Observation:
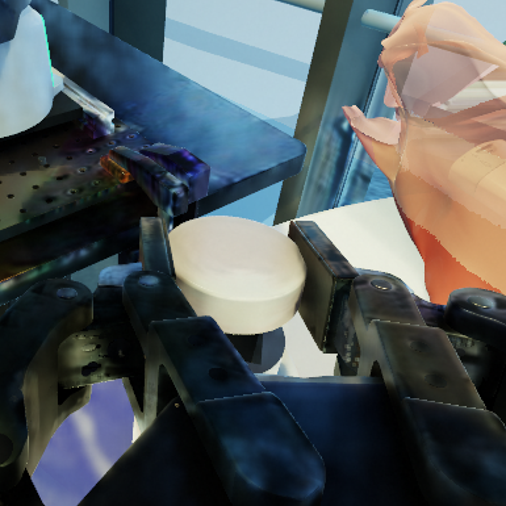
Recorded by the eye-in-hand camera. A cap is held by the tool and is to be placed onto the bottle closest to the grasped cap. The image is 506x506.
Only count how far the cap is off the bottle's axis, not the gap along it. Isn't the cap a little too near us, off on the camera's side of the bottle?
Yes
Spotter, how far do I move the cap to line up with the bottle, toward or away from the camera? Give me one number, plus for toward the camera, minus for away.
-3.8 mm
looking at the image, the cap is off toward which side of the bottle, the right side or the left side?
the left side
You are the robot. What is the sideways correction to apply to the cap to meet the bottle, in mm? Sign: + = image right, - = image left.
+3.0 mm
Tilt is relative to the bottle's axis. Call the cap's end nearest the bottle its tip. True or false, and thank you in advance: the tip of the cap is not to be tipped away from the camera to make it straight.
False
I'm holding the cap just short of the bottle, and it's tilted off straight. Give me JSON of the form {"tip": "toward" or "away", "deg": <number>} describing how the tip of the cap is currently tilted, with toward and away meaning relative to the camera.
{"tip": "toward", "deg": 6}
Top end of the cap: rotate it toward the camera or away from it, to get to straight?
Toward
